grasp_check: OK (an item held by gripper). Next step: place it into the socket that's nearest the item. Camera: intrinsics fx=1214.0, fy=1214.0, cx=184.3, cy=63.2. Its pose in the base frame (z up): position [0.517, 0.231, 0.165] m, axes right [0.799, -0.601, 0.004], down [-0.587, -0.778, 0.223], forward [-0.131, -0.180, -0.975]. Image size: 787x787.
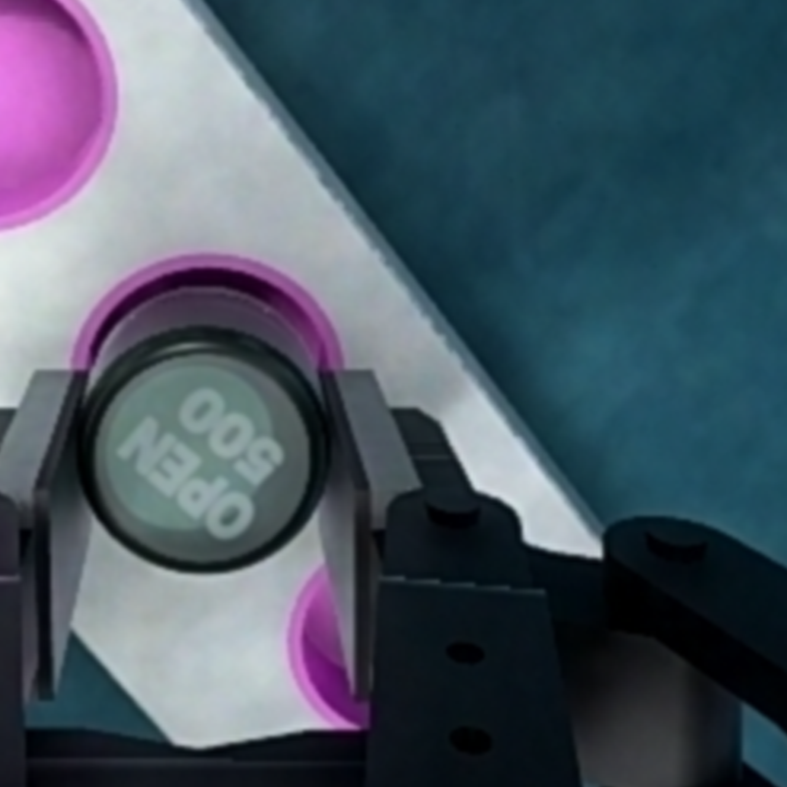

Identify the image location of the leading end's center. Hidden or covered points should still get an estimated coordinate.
(204, 397)

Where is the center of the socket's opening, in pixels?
(207, 382)

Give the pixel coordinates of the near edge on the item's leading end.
(200, 285)

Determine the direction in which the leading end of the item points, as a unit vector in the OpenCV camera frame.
[0.02, -0.09, 1.00]

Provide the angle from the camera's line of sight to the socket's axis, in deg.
28°

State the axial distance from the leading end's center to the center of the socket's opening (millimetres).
4 mm

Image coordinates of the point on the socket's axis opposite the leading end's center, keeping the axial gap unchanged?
(207, 396)

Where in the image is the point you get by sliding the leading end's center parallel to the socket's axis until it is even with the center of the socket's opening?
(204, 383)

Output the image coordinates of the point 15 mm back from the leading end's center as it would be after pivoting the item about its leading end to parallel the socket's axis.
(207, 460)

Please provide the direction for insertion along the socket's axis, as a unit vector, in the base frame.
[0.00, 0.00, -1.00]

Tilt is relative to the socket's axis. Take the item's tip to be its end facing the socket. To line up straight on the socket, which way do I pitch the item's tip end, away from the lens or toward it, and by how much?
Toward the lens, 8°

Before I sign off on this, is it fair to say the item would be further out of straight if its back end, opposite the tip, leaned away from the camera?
No

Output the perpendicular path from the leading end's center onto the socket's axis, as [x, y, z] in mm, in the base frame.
[0.4, -0.1, 0.0]

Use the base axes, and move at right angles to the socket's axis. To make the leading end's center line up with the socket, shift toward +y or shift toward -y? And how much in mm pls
0 mm

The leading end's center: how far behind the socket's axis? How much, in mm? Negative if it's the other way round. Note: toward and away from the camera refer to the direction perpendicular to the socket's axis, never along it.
0

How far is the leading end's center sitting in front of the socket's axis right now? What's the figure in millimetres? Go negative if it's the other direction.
0

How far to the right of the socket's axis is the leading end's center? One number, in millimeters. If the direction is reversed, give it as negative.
0

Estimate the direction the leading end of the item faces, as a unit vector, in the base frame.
[-0.06, -0.12, -0.99]

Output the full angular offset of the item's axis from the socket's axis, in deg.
8°
